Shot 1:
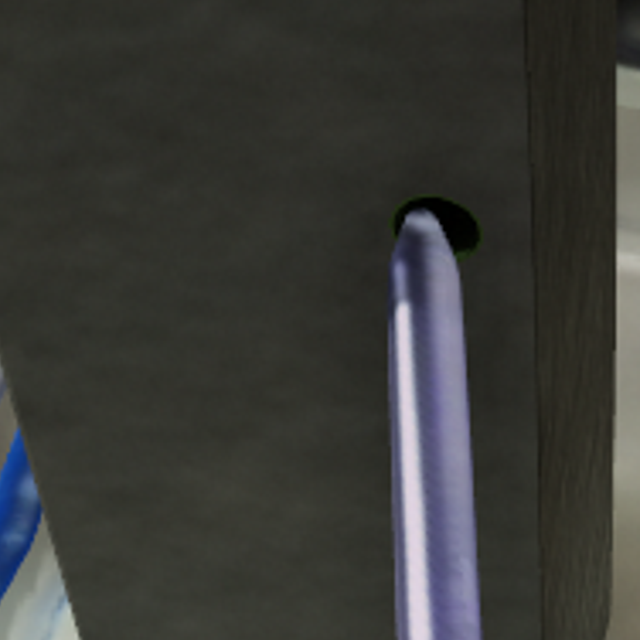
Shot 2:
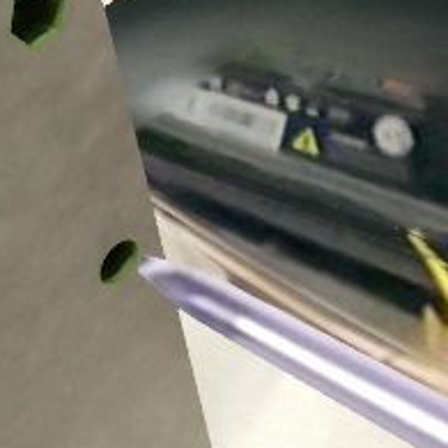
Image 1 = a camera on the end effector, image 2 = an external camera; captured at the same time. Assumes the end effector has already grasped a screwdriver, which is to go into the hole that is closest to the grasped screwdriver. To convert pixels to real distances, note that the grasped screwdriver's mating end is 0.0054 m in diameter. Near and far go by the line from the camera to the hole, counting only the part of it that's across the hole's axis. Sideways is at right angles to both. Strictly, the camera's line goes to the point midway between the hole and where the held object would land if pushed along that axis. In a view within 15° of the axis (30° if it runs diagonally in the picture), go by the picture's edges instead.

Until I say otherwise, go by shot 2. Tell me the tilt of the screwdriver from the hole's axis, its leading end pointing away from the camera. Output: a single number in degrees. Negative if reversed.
-11
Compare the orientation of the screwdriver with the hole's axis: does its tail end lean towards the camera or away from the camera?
away
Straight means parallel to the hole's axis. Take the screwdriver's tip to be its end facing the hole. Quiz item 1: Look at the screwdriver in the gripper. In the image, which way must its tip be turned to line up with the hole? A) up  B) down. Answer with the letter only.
A
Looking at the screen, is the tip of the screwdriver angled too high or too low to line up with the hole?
Too low
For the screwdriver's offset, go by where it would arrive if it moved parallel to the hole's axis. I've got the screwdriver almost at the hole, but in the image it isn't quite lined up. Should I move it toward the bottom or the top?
bottom
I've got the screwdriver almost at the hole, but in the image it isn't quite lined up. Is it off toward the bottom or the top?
top
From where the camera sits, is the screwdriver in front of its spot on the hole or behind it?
in front
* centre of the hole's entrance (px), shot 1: [436, 229]
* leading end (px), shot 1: [420, 219]
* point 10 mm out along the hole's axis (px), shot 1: [410, 296]
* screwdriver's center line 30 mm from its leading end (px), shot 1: [434, 486]
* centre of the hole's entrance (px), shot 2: [119, 261]
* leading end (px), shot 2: [143, 263]
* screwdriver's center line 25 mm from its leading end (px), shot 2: [364, 384]
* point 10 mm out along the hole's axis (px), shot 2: [176, 309]
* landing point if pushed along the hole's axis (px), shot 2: [113, 239]
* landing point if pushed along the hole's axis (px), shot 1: [434, 184]
